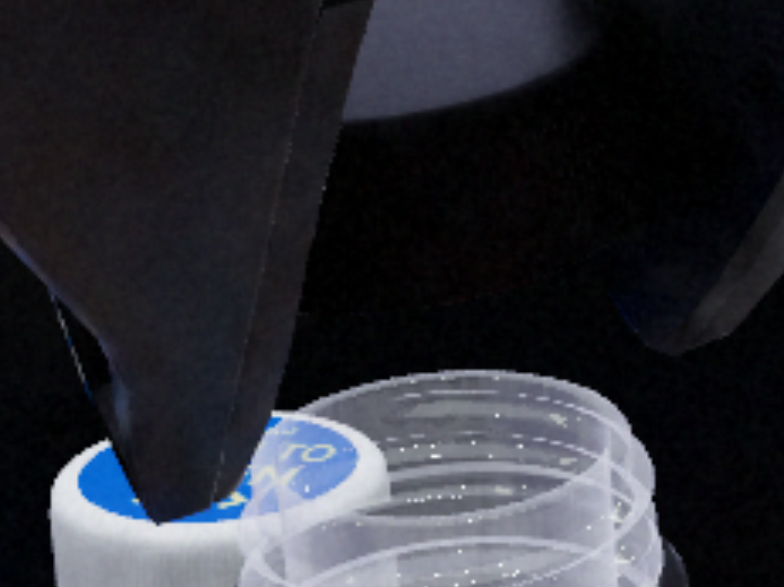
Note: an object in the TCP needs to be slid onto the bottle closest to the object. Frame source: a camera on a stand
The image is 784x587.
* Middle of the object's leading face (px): (414, 219)
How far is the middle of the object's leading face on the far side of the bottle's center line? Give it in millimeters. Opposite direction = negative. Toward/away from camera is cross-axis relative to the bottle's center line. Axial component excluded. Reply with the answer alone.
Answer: -0.2
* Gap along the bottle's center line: 15.7 mm
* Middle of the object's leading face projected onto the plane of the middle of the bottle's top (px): (434, 443)
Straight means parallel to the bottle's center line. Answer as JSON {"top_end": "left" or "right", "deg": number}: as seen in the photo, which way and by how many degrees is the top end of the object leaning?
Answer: {"top_end": "left", "deg": 4}
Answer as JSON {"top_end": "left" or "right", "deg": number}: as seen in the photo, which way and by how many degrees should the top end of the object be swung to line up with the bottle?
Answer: {"top_end": "right", "deg": 4}
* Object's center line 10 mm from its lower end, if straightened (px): (400, 69)
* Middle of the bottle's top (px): (442, 442)
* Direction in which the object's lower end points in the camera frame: [0.08, 0.91, 0.40]
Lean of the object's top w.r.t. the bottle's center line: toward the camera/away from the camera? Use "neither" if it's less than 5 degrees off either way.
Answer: neither
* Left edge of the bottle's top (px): (248, 460)
